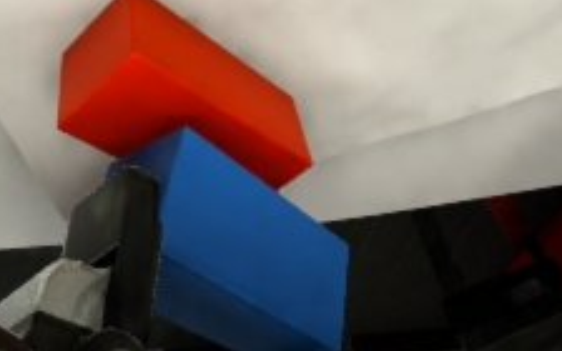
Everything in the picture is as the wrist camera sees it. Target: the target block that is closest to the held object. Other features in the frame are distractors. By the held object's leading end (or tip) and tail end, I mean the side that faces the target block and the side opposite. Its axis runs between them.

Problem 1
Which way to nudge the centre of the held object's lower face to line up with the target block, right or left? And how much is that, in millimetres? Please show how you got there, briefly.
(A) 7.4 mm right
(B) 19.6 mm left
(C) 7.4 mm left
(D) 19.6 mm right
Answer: Leading end at (235, 205), target block at (195, 150)
Gap along the axis ≈ 8.1 mm
Pushed straight on, it lands at (230, 180)
Its miss has a component of 29.7 px right
Scale that way ≈ 4.02 px/mm
Offset = 29.7 / 4.02 = 7.4 mm
So: C
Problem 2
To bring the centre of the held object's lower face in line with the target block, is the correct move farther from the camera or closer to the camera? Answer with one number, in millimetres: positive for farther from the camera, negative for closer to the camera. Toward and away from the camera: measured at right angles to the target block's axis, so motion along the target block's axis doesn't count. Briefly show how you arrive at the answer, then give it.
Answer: Leading end at (235, 205), target block at (195, 150)
Gap along the axis ≈ 8.1 mm
Pushed straight on, it lands at (230, 180)
Its miss has a component of 35.1 px farther from the camera
Scale that way ≈ 2.59 px/mm
Offset = 35.1 / 2.59 = 13.6 mm
So: -13.6
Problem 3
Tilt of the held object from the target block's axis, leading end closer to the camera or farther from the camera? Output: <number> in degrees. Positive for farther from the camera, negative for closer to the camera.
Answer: -5
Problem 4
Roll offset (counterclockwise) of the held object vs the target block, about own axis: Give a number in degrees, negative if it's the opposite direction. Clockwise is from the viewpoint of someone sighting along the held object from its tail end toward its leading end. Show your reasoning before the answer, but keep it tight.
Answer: Across its leading end, its midline runs from (144, 143) to (308, 254)
Matched to the target block, that would run from (144, 144) to (308, 254)
So it's rolled about 0°
So: 0
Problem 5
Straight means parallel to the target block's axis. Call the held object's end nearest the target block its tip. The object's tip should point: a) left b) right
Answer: a
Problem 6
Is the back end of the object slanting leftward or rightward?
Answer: It slants leftward.
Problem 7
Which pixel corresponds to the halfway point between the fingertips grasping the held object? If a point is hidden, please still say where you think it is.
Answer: (221, 239)
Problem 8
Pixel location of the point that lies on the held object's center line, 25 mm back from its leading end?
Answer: (215, 299)
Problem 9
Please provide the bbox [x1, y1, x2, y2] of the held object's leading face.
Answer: [108, 123, 350, 263]
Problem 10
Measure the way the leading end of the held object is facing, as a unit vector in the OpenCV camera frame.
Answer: [0.16, -0.81, 0.57]
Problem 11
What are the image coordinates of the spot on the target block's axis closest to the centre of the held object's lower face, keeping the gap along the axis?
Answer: (199, 175)
